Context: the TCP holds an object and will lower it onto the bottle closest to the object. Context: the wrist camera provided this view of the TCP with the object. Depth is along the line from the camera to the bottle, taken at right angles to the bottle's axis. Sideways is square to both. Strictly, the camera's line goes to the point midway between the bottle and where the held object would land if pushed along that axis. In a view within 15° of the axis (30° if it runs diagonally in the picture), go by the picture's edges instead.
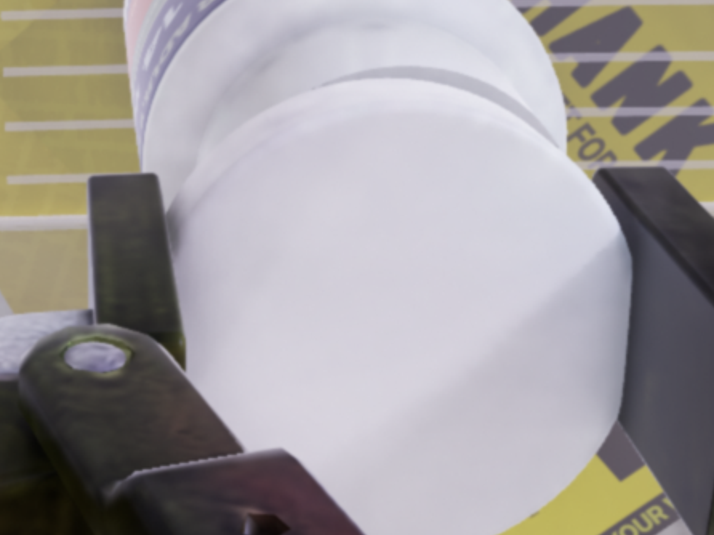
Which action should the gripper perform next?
Swing the object's tail end 3° to the left and 7° further from the camera, pivoting on its leading end. Shift the object 4.1 mm to the right and 2.6 mm further from the camera. Then guide it straight on.
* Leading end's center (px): [374, 304]
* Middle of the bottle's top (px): [392, 242]
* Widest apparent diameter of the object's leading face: 467 px
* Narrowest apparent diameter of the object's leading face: 431 px
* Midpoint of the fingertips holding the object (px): [364, 250]
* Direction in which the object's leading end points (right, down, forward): [0.02, -0.27, 0.96]
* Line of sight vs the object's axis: 22°
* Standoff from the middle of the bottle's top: 16.1 mm
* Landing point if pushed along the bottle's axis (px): [349, 236]
